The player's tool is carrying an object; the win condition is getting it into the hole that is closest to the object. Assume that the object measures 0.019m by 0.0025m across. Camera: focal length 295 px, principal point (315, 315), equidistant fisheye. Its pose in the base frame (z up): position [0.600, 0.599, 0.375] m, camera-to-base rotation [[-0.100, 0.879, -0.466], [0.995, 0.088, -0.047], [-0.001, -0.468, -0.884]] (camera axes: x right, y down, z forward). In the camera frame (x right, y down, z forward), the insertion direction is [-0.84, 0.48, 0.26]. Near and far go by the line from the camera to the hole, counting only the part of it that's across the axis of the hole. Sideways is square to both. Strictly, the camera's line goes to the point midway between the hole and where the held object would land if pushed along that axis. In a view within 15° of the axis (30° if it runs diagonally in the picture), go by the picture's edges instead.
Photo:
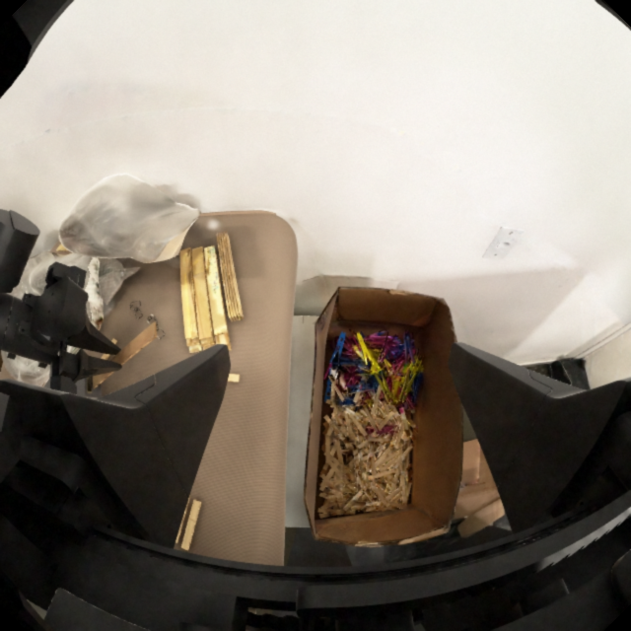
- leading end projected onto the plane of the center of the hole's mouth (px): (92, 383)
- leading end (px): (93, 382)
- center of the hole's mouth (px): (89, 383)

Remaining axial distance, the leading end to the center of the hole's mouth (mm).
Unclear from this far: probably 0 to 10 mm. A closer look would settle it.
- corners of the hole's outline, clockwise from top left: (86, 375), (90, 376), (91, 391), (87, 390)

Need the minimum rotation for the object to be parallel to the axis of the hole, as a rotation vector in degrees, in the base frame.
[1, 1, -1]
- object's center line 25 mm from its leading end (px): (99, 376)
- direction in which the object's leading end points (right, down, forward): [-0.84, 0.48, 0.24]

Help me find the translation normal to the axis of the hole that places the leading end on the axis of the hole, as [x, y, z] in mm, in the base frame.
[2.3, -1.8, 5.2]
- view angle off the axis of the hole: 31°

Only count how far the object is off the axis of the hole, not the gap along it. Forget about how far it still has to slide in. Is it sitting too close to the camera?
No

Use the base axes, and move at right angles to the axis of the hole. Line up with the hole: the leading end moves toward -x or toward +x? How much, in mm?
+x, 2 mm
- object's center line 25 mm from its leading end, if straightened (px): (99, 376)
